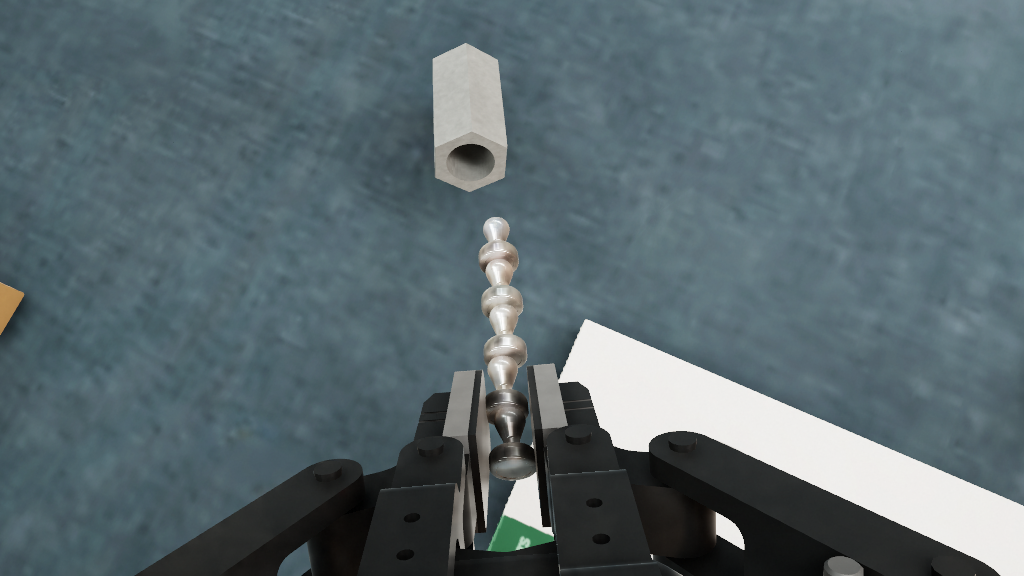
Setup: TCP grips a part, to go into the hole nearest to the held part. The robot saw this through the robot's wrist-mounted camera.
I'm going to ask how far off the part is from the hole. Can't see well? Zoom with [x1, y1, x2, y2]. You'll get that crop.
[350, 120, 640, 410]
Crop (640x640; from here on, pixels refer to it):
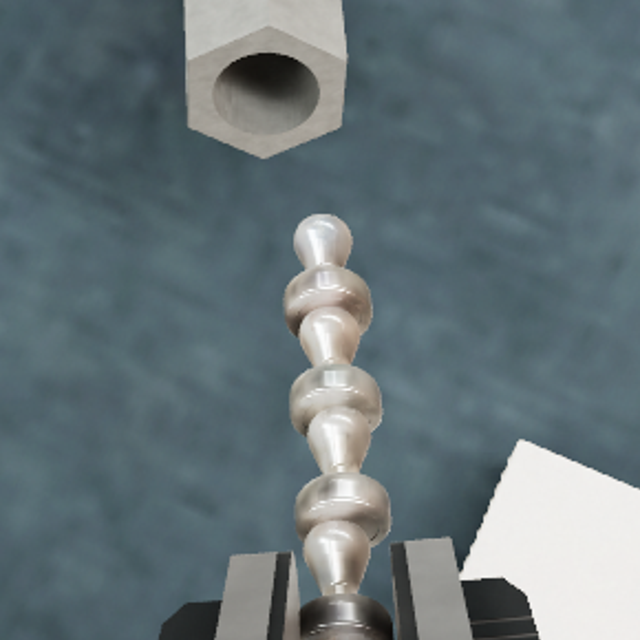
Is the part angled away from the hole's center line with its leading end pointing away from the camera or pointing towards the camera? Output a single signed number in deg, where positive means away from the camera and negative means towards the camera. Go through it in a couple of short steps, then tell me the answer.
If it were straight, the part would be seen about 47° from end-on
It's seen about 46° from end-on
Its tail end leans 47 - 46 = 1° towards the camera, so its leading end points away from the camera
Final answer: 1
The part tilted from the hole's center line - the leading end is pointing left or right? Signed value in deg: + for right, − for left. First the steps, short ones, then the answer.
Leading end at (321, 227)
50 mm back along its center line: (344, 543)
If it were straight, that would be at (349, 545)
The difference has a component of 5.6 px left
At about 8.73 px/mm, that's 5.6 / 8.73 = 0.6 mm
Its tail end leans asin(0.6 / 50) = 1° that way, so its leading end points right
Final answer: 1
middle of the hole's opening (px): (266, 94)
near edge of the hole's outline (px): (262, 52)
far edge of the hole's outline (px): (269, 134)
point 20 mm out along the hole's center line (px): (272, 195)
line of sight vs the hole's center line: 42°
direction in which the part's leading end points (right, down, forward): [-0.06, -0.78, 0.63]
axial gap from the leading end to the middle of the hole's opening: 26.5 mm
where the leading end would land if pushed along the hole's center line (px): (309, 92)
